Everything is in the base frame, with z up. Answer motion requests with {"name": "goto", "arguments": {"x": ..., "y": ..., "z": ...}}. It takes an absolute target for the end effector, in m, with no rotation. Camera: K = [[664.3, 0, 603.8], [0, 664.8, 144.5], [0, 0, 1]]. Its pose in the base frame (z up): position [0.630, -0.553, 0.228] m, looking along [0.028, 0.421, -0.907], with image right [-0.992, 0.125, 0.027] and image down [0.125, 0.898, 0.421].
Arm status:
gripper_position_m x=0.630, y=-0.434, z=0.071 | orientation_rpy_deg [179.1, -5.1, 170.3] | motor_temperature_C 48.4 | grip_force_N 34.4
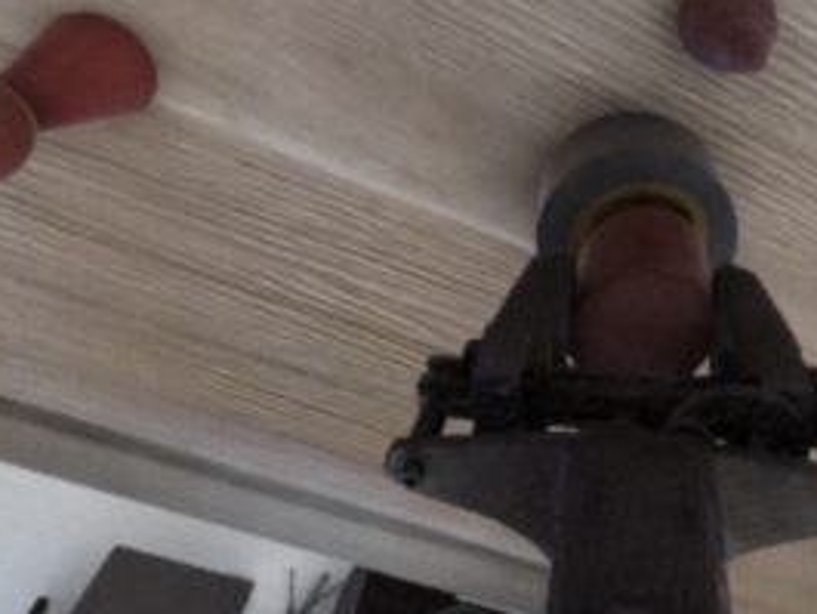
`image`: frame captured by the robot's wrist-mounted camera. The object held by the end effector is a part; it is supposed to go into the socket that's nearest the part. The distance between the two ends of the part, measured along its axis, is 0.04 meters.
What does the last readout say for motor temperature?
48.4 C
